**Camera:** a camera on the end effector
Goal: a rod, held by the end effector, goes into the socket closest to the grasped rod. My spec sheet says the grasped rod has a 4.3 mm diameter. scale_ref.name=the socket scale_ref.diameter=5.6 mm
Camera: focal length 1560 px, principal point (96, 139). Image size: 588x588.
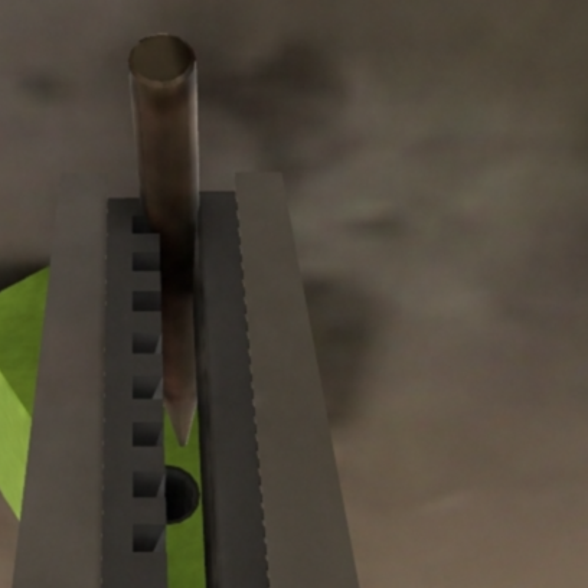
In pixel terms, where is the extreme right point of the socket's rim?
(195, 496)
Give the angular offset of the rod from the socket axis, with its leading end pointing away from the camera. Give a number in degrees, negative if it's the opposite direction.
7
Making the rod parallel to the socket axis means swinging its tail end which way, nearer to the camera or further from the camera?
further
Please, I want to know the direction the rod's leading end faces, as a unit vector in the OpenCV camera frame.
[0.07, 0.54, 0.84]
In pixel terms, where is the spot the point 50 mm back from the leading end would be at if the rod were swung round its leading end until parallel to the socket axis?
(207, 114)
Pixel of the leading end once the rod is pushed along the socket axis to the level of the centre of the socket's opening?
(181, 462)
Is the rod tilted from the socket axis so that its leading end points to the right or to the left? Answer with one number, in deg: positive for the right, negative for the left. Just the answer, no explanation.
3
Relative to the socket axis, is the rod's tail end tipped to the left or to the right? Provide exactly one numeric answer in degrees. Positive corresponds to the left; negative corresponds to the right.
3
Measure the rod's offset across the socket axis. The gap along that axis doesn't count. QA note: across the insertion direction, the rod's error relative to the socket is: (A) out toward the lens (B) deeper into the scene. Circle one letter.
B
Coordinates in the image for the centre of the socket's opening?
(167, 494)
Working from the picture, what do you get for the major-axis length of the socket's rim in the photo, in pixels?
57 px
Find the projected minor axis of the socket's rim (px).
51 px
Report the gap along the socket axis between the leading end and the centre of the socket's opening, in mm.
4 mm
